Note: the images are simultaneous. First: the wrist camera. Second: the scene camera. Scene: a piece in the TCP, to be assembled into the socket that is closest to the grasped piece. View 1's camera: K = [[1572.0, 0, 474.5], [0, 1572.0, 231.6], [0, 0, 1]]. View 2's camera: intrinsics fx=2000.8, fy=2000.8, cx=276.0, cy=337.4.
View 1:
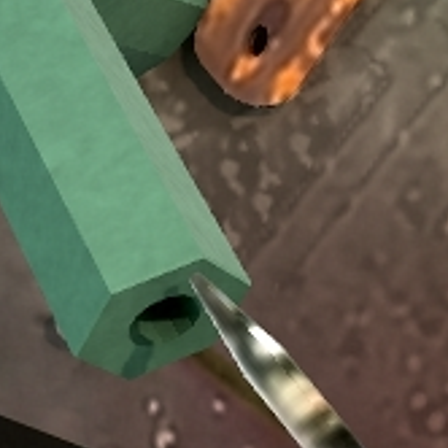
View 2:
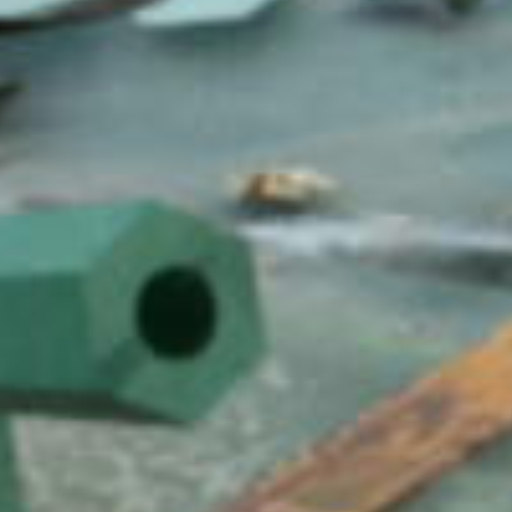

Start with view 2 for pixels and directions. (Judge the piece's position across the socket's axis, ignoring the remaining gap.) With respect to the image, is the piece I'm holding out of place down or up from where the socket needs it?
up

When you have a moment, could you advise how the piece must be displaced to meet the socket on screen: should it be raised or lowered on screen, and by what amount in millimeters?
Lowered, 8.2 mm

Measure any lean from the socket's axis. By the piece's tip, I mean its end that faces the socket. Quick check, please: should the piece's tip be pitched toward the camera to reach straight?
No

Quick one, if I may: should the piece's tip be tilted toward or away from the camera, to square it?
Away

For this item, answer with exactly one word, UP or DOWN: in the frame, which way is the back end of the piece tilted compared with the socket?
DOWN

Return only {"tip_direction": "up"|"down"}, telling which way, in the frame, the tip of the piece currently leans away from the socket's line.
{"tip_direction": "up"}

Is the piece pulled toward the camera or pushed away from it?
pushed

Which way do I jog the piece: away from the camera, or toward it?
toward

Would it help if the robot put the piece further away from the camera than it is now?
No
